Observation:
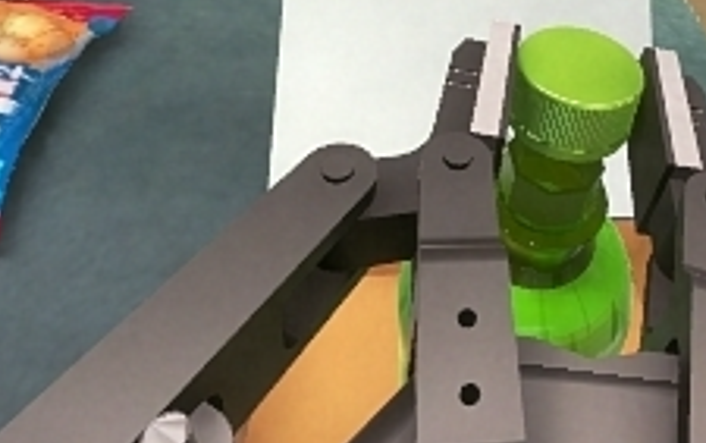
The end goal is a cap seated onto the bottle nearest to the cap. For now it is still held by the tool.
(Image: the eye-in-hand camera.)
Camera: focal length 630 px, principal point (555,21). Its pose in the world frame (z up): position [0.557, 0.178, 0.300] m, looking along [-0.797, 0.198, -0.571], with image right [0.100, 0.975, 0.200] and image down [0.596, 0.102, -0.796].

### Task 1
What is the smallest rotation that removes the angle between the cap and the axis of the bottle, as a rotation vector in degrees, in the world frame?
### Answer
[0, 1, 0]
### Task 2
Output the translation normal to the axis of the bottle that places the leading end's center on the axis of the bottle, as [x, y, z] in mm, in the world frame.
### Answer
[1.7, -0.2, 0.0]
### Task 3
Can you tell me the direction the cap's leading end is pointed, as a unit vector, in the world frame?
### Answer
[0.03, 0.00, -1.00]
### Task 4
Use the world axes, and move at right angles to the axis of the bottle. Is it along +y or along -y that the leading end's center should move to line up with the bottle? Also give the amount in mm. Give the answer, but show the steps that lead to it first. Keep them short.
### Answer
Move right ≈ 0.3 mm, along [0.31, 0.95, 0.00]
Move to the far side ≈ -1.7 mm, along [-0.95, 0.31, 0.00]
y: 0.3 × 0.95 + -1.7 × 0.31 = -0.2 mm
=> 0.2 mm -y
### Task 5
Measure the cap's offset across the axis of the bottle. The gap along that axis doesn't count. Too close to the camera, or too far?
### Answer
Too far.
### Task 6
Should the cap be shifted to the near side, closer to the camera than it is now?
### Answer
Yes
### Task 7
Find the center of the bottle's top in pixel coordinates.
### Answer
(556,155)
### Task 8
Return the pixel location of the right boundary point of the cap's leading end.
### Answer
(628,132)
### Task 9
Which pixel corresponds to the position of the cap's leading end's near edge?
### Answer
(554,158)
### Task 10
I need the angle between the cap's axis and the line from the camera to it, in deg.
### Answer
49
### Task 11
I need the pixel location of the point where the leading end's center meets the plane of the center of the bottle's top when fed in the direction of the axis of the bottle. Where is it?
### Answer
(556,150)
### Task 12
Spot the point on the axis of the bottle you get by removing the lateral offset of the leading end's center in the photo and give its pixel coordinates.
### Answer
(567,119)
